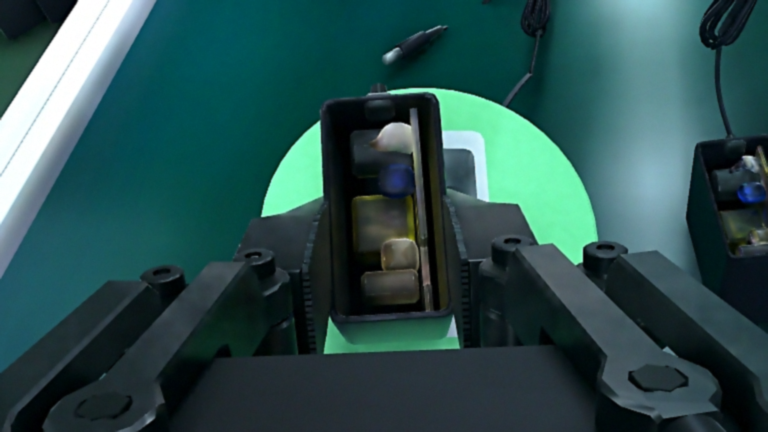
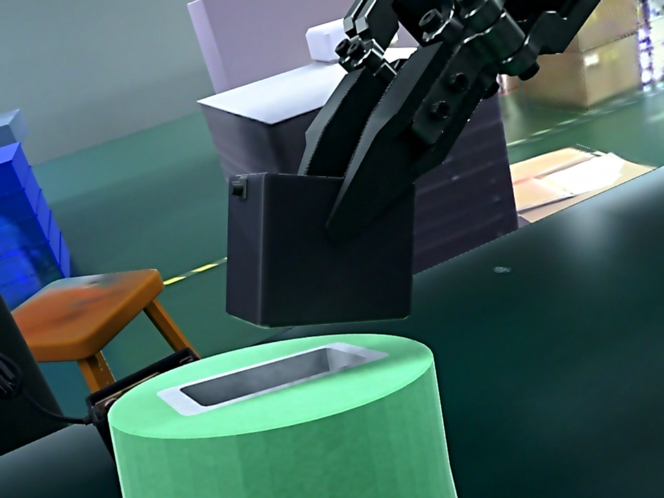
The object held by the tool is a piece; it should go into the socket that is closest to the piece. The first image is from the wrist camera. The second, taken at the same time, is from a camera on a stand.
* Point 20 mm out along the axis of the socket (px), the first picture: [436, 195]
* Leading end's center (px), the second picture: [319, 317]
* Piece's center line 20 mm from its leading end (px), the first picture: [388, 226]
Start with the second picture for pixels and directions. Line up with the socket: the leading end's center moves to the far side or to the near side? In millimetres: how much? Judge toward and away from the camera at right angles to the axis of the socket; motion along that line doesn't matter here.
5.9 mm to the far side
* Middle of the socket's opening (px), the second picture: [273, 373]
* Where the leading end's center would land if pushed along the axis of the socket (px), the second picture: [327, 368]
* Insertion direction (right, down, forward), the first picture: [-0.03, 0.43, 0.90]
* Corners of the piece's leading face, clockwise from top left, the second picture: [222, 315], [365, 307], [414, 319], [260, 330]
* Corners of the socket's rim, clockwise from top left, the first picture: [378, 148], [473, 148], [485, 314], [381, 315]
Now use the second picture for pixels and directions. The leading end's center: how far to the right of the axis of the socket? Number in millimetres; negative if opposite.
16.1
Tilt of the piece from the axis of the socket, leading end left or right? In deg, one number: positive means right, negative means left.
-11
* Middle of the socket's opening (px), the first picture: [429, 227]
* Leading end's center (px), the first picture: [391, 246]
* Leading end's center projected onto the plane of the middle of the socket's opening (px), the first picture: [388, 268]
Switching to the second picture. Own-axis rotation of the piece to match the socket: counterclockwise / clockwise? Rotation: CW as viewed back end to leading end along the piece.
Clockwise
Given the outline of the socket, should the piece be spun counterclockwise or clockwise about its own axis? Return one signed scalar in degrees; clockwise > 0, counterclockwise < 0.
3
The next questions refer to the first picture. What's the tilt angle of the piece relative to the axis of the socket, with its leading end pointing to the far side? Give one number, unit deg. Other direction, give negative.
11
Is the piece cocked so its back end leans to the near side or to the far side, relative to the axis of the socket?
Near side
